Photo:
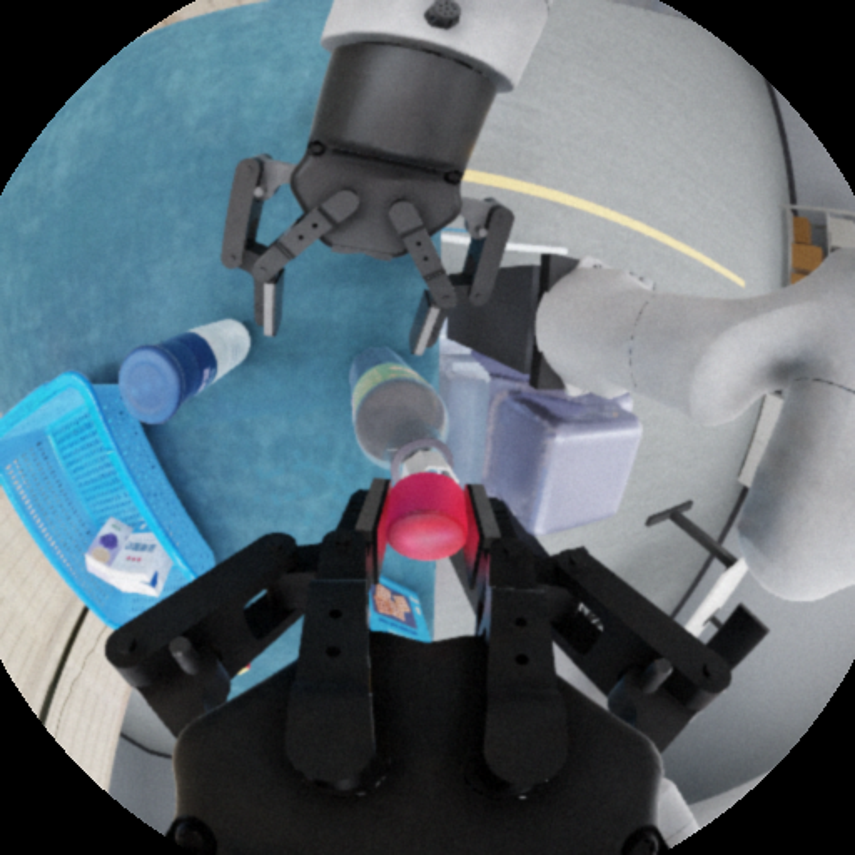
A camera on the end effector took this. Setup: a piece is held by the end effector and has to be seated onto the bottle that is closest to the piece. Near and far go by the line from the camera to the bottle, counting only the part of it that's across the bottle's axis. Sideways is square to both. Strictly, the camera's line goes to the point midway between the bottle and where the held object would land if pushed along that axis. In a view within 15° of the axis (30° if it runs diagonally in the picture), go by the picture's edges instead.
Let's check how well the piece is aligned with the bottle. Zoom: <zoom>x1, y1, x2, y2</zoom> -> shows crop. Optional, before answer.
<zoom>330, 410, 500, 580</zoom>
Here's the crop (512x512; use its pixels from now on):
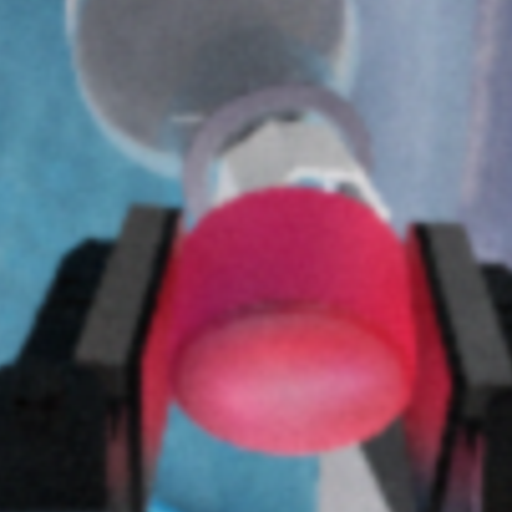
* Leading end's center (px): [292, 274]
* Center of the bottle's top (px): [311, 236]
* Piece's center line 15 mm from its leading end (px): [291, 361]
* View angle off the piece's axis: 44 deg
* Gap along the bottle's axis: 17.7 mm
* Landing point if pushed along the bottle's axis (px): [262, 205]
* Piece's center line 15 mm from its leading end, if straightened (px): [324, 345]
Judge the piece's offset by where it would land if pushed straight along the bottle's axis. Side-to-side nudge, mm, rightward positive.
4.6 mm
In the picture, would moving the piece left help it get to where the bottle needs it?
No
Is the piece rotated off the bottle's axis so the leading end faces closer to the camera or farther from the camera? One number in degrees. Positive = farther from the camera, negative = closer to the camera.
-3
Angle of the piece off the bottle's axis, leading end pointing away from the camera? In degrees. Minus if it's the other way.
-3
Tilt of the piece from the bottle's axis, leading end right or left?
Right
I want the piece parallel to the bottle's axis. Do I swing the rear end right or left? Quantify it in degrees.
Right, 17 deg
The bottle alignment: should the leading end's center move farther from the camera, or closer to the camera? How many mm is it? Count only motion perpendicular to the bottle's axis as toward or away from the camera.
Farther, 8.9 mm
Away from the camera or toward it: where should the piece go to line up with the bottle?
Away from it
